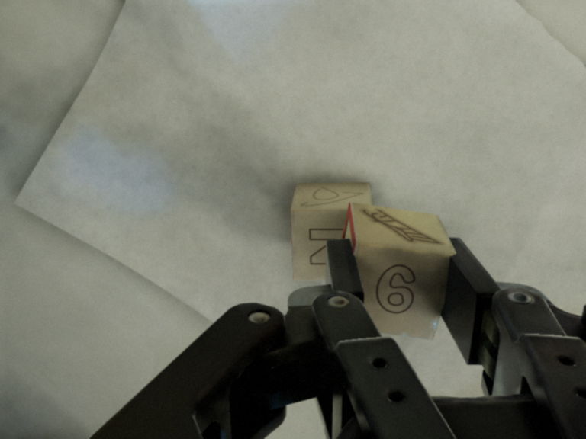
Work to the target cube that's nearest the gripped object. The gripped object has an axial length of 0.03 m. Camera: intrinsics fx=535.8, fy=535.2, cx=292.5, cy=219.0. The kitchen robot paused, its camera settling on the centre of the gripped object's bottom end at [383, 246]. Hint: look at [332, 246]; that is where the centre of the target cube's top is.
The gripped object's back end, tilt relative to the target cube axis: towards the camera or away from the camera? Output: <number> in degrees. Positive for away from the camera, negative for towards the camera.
2.1
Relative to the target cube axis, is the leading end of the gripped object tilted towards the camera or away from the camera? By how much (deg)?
towards, 2.1 degrees
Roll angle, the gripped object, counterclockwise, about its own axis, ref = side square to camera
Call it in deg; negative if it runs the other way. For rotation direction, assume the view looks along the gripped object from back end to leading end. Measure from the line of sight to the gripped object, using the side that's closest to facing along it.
-24.8
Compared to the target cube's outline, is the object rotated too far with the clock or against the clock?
with
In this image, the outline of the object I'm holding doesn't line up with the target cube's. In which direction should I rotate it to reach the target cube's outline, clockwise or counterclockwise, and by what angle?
Counterclockwise, 10.7°.
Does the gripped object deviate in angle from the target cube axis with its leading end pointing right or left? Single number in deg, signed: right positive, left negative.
-2.2
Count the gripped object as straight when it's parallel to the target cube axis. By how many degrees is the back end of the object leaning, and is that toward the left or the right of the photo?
2.2°, toward the right.
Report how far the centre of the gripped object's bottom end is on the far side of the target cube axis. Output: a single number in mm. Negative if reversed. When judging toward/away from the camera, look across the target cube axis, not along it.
-3.2
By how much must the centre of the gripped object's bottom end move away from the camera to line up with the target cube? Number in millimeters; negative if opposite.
3.2
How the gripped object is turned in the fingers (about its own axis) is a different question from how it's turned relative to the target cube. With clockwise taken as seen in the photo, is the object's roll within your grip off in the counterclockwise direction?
No
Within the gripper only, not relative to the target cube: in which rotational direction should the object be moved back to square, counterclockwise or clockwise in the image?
Counterclockwise
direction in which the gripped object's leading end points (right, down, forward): [0.04, -0.42, 0.91]
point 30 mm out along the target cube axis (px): [331, 289]
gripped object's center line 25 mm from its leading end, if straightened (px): [390, 283]
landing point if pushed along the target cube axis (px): [381, 235]
